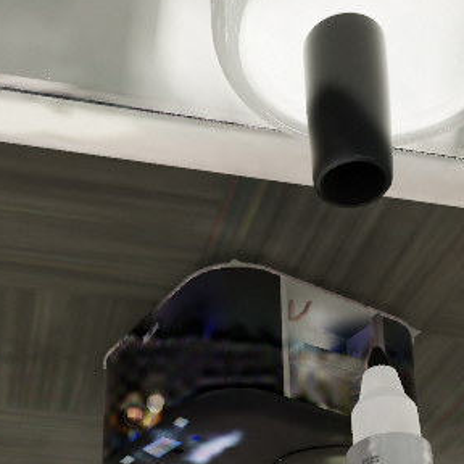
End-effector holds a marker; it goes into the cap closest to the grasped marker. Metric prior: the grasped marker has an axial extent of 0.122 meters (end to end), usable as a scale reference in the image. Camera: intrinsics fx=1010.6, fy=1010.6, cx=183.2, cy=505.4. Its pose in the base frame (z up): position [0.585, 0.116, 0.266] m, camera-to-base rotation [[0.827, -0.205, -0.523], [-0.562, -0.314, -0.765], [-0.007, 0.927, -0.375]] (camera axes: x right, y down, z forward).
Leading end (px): [376, 347]
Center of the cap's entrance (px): [353, 183]
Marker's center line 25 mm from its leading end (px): [389, 457]
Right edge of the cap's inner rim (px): [386, 179]
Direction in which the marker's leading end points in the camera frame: [-0.01, -0.89, 0.46]
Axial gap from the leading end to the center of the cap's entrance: 35 mm
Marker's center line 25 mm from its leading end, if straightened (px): [385, 463]
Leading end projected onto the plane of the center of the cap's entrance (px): [366, 205]

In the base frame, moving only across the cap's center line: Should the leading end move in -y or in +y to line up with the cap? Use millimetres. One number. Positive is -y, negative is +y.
-8

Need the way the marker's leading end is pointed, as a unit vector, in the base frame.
[-0.06, -0.07, -1.00]

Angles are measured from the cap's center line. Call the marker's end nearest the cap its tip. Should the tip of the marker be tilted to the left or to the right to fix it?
The tip should be tilted to the right.

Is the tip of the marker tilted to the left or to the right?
The tip is tilted to the left.

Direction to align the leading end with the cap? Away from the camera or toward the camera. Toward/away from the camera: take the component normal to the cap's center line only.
Toward

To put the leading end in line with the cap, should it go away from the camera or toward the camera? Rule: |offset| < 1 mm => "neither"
Toward

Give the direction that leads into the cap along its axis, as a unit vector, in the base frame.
[0.00, 0.00, -1.00]

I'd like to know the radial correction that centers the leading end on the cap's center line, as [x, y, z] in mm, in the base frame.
[0.7, 7.7, 0.0]

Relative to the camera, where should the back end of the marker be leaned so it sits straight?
Away from the camera
